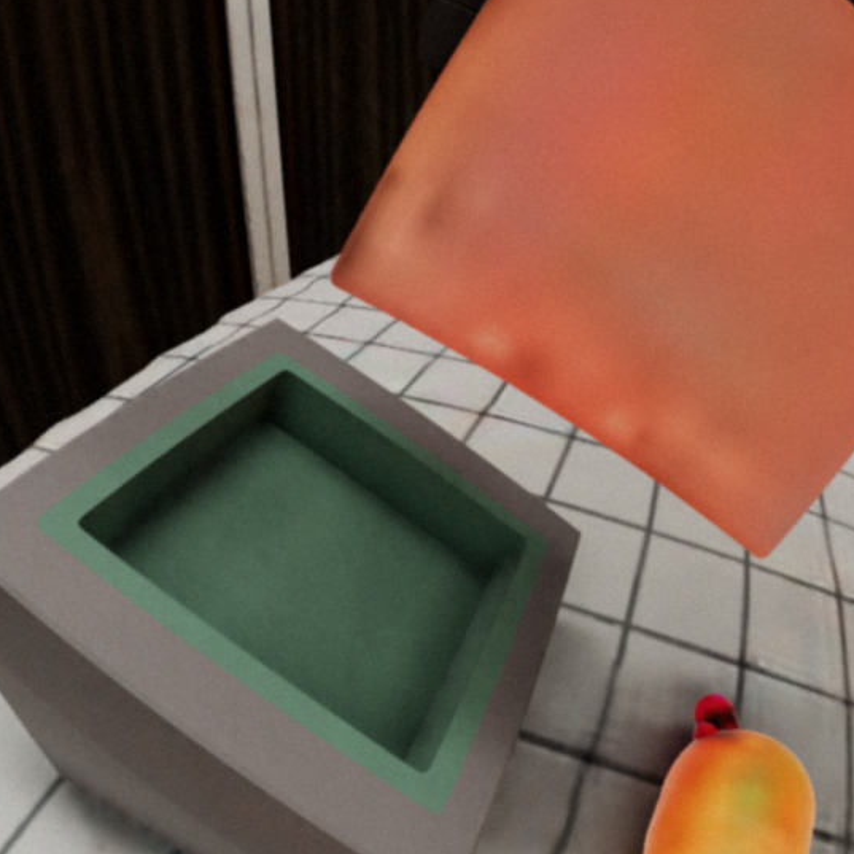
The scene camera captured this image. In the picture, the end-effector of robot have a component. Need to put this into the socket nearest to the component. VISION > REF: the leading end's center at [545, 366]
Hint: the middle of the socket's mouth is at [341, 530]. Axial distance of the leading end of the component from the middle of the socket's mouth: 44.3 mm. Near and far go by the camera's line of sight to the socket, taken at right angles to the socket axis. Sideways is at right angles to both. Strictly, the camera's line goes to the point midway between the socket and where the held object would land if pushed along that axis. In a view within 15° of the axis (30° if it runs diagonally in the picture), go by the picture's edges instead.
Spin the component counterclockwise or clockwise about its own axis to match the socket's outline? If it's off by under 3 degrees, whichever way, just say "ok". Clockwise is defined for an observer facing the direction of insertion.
Clockwise
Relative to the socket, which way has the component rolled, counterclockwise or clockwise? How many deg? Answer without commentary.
Counterclockwise, 11 degrees
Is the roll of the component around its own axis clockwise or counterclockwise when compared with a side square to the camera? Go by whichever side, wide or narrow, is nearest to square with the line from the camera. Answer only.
Counterclockwise
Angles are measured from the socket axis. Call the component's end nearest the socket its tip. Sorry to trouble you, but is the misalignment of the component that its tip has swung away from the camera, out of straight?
No
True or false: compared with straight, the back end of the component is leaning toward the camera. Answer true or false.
false
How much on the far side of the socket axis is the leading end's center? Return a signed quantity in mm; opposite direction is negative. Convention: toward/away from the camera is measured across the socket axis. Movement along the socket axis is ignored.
15.0
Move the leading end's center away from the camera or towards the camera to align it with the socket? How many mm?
Towards, 15.0 mm
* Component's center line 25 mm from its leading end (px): [625, 246]
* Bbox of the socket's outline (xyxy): [74, 367, 528, 779]
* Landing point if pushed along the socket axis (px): [421, 527]
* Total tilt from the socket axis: 14 degrees
